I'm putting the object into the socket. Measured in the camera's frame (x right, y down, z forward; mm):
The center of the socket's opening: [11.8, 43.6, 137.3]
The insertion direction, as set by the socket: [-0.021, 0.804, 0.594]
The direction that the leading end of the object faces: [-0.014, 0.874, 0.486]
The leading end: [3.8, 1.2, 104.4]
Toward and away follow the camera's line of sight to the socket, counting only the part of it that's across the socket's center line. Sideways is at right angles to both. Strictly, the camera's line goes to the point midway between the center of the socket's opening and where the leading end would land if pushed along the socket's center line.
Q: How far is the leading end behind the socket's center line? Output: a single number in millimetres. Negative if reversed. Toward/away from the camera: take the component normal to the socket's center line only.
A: -2

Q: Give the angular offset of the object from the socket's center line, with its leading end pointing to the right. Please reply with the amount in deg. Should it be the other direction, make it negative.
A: +1

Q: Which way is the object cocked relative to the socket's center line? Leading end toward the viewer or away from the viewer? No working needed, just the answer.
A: toward

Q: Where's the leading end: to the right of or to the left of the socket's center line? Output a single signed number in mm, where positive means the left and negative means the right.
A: +9
